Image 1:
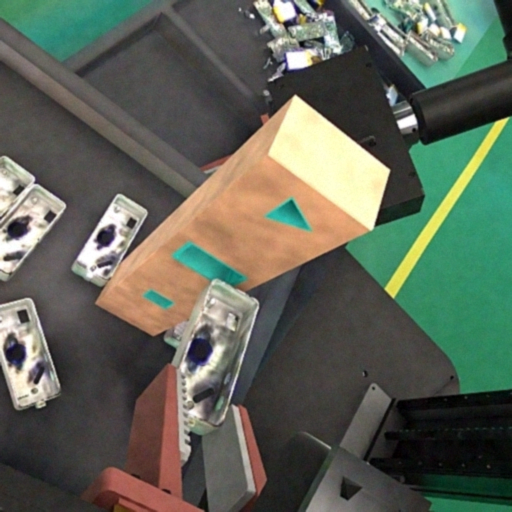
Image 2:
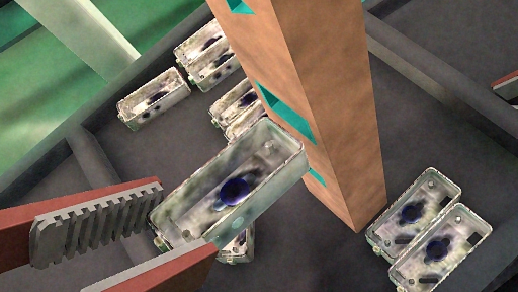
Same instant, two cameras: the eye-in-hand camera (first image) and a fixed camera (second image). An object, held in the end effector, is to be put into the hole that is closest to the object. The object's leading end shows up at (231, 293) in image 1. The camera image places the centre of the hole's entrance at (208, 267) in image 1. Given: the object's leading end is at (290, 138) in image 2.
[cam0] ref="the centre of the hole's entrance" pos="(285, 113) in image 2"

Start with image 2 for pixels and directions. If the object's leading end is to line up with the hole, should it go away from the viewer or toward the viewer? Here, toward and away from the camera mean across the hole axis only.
Away
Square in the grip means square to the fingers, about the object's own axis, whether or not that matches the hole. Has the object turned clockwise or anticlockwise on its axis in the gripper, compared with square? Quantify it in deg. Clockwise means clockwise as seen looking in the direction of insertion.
Anticlockwise, 9 degrees
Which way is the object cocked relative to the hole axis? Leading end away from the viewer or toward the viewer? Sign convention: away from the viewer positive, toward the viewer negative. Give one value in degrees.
7
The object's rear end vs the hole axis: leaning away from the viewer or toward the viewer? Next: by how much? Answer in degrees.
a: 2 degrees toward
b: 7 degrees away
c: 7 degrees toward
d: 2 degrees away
c
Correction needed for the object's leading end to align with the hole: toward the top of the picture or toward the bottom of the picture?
Up
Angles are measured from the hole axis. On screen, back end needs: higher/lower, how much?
Lower, 3°
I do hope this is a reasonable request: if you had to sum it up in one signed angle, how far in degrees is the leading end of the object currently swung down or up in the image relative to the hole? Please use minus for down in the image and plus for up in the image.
-3°
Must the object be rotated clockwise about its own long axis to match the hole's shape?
Yes
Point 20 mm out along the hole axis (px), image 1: (190, 306)
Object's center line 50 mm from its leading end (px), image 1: (192, 402)
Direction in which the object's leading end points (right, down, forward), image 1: [0.26, -0.76, 0.60]
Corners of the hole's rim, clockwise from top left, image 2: (257, 83), (304, 120), (313, 142), (270, 107)
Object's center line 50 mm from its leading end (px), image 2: (185, 230)
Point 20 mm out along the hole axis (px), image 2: (249, 148)
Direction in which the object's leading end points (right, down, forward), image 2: [0.74, -0.63, 0.24]
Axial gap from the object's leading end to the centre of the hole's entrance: 7.5 mm
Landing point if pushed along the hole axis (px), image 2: (305, 124)
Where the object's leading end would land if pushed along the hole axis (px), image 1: (237, 278)
